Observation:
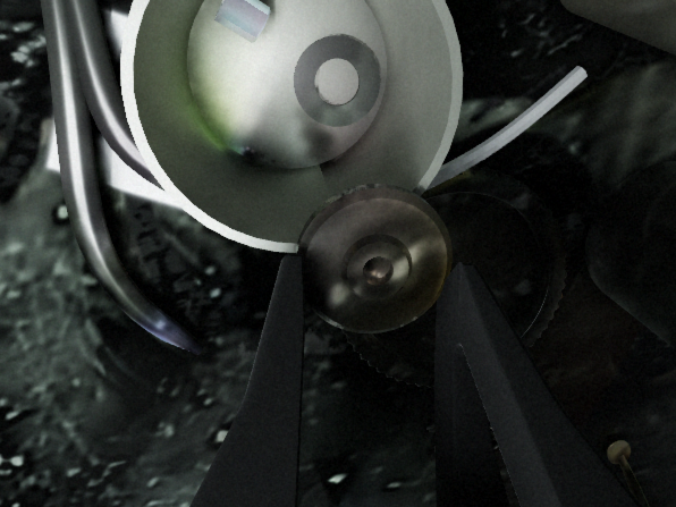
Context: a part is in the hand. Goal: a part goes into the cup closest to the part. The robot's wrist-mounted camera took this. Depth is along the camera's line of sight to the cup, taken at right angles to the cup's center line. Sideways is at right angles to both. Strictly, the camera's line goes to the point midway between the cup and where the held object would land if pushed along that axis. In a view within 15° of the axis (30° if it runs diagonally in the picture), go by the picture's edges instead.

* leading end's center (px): [372, 256]
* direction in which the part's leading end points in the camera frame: [-0.14, -0.41, 0.90]
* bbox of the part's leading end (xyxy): [295, 182, 446, 323]
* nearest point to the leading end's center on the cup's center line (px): [299, 96]
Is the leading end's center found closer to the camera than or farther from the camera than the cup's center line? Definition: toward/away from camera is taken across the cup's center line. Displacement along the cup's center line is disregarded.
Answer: farther
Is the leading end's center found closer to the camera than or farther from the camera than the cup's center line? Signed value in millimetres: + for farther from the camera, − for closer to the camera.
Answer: 34
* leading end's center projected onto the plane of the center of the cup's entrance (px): [371, 255]
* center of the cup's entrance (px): [299, 96]
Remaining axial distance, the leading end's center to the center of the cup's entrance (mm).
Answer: Hard to tell when looking along the axis: probably 0 to 7 mm. A look from the side would settle it.
